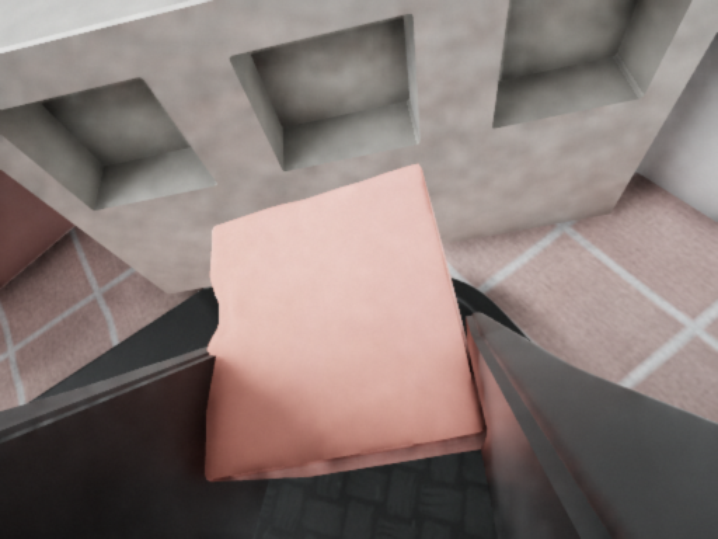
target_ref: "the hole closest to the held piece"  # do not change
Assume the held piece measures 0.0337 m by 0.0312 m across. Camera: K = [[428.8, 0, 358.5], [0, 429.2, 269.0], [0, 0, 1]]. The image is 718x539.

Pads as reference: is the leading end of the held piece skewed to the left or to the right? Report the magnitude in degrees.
8 deg left
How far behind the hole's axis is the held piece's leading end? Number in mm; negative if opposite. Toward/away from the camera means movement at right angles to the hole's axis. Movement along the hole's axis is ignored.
-0.2
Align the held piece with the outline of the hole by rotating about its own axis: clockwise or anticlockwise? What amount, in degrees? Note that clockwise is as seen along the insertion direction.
8 deg clockwise
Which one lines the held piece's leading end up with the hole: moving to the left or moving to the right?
Right
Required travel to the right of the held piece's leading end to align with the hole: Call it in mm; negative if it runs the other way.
1.9
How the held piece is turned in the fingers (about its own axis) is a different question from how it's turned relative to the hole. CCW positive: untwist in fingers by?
-4°
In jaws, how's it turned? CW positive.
-4°
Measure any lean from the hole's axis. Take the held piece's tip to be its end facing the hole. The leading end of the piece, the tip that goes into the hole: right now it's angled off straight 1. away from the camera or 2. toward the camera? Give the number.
2
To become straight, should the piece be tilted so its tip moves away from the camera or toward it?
It should be tilted so its tip moves away from the camera.
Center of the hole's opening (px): (337, 105)
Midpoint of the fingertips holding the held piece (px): (368, 339)
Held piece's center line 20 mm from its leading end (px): (357, 348)
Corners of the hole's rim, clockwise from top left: (227, 56), (412, 12), (420, 143), (283, 171)
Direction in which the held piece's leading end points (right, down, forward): [-0.13, -0.88, 0.45]
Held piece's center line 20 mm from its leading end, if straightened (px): (354, 347)
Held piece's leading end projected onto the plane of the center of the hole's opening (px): (328, 106)
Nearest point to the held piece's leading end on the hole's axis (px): (353, 240)
